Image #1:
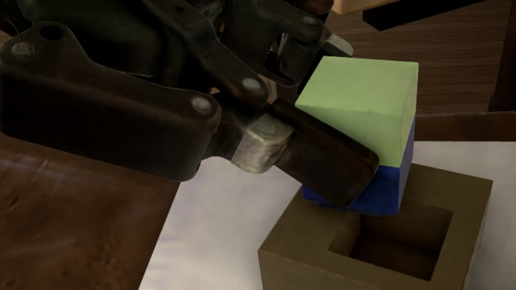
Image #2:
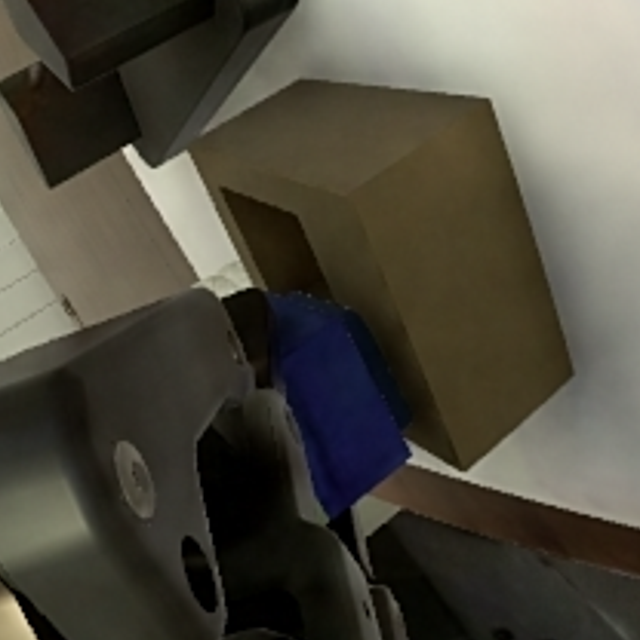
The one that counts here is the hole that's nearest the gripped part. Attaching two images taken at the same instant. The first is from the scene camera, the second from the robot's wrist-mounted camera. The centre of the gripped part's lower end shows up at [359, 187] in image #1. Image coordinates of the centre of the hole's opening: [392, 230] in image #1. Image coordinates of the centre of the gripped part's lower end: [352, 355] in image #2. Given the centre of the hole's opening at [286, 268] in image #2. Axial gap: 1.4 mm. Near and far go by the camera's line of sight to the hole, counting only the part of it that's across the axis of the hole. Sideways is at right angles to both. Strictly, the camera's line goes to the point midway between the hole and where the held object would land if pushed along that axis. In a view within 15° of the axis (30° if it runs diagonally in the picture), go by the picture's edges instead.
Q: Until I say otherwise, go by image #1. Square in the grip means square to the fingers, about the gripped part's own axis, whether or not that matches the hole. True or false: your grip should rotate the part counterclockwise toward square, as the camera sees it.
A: False
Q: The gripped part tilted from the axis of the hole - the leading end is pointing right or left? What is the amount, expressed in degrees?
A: 1 deg right
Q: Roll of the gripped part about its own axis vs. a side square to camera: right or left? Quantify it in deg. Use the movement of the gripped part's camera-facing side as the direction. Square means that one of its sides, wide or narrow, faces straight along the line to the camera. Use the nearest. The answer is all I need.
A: 13 deg left
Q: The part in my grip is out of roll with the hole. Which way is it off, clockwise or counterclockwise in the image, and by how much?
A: Counterclockwise, by 7°.
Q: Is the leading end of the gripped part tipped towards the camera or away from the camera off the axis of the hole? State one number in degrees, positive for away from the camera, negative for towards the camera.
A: 0
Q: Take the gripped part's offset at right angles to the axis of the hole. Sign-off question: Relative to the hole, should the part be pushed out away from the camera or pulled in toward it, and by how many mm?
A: In toward the camera, 18.9 mm
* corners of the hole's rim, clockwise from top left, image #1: [361, 188], [454, 211], [430, 281], [327, 250]
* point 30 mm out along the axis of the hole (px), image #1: [396, 157]
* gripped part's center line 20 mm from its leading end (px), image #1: [359, 141]
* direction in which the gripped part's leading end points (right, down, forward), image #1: [0.11, 0.81, 0.58]
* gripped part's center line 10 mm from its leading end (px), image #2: [311, 386]
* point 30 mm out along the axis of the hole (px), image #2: [159, 351]
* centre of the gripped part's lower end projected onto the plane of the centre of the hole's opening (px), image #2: [358, 351]
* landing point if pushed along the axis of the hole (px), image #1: [359, 190]
